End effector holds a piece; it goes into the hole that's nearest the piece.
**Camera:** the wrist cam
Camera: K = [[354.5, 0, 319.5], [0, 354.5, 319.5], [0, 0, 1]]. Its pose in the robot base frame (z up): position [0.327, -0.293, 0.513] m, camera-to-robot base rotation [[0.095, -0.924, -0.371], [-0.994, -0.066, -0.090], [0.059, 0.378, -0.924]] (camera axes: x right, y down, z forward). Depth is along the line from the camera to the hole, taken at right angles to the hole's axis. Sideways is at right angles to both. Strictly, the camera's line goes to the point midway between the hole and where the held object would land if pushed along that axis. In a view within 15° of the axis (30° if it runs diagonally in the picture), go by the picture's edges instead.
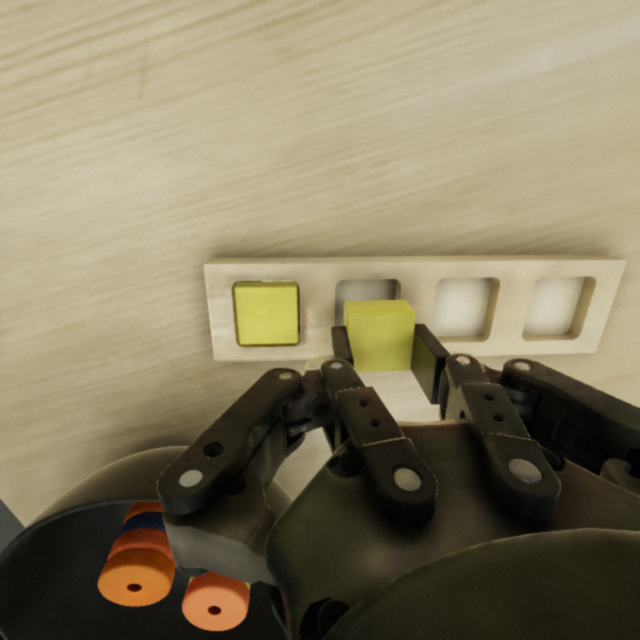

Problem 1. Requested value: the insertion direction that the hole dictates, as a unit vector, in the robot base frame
[0.00, 0.00, -1.00]
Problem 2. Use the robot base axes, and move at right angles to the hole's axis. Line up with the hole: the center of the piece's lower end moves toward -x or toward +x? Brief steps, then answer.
Move to the right ≈ 0.3 mm, along [0.54, -0.84, 0.00]
Move away from the viewer ≈ -5.5 mm, along [-0.84, -0.54, 0.00]
x: 0.3 × 0.54 + -5.5 × -0.84 = 4.8 mm
Final answer: +x
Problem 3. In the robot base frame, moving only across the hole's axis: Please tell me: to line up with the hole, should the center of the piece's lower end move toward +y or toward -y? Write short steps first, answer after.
Move to the right ≈ 0.3 mm, along [0.54, -0.84, 0.00]
Move away from the viewer ≈ -5.5 mm, along [-0.84, -0.54, 0.00]
y: 0.3 × -0.84 + -5.5 × -0.54 = 2.7 mm
Final answer: +y
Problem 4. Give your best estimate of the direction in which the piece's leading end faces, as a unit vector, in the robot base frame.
[0.02, -0.02, -1.00]
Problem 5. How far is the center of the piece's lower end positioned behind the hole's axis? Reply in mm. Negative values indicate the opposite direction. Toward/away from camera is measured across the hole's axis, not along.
5.5
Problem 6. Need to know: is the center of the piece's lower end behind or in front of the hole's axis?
behind
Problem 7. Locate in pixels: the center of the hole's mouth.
(366, 313)
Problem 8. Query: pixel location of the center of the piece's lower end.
(373, 328)
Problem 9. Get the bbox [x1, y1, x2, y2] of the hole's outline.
[334, 278, 402, 345]
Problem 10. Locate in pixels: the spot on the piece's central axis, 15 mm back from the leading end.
(379, 341)
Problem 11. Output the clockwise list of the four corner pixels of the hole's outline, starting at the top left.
(335, 279), (402, 278), (396, 344), (334, 345)
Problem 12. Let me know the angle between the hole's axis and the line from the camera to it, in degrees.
24°
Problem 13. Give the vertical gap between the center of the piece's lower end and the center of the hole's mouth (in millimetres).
7.8 mm
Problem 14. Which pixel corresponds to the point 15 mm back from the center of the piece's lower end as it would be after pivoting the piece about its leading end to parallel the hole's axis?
(380, 341)
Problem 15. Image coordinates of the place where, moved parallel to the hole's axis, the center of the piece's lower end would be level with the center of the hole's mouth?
(370, 322)
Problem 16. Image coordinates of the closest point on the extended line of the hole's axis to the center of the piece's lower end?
(369, 318)
